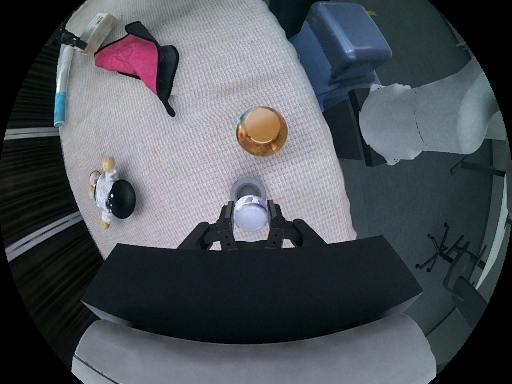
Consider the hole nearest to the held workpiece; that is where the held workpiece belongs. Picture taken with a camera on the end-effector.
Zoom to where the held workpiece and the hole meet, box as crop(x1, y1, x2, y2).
crop(210, 150, 310, 250)
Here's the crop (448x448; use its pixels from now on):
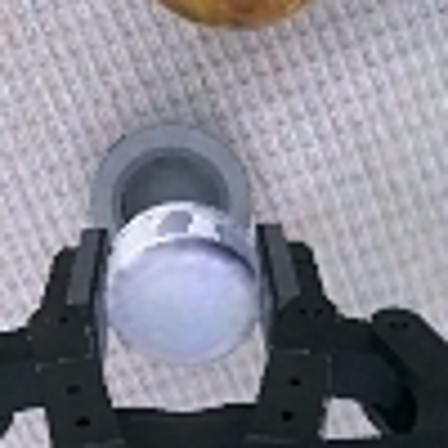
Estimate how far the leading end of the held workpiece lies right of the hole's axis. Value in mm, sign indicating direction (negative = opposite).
7
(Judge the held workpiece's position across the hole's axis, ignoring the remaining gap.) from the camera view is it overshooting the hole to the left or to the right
to the right
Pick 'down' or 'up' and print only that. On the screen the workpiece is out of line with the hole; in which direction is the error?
up
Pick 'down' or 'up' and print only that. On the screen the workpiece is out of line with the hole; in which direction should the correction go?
down
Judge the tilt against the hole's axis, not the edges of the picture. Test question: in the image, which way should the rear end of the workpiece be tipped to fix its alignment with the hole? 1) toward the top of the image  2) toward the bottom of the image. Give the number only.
1
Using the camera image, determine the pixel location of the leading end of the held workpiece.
x=184, y=269
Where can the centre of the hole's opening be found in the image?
x=170, y=205
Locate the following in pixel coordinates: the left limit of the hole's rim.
x=121, y=205
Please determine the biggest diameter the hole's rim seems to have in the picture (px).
100
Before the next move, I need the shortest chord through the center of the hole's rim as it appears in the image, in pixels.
96
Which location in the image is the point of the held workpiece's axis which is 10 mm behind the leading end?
x=183, y=290
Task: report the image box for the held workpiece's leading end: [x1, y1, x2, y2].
[109, 202, 259, 330]
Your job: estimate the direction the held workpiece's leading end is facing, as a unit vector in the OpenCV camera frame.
[-0.01, -0.43, 0.90]
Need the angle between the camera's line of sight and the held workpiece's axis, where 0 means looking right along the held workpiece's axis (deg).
31
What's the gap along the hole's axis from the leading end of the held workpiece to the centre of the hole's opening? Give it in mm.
Can't tell exactly from nearly end-on: probably 95 to 130 mm. A look from the side would settle it.
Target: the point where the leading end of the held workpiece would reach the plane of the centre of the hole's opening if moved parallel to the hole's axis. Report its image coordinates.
x=186, y=176
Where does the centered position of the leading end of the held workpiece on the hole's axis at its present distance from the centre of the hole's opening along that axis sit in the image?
x=159, y=313
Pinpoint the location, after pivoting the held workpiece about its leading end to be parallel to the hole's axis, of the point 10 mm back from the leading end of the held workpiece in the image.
x=183, y=282
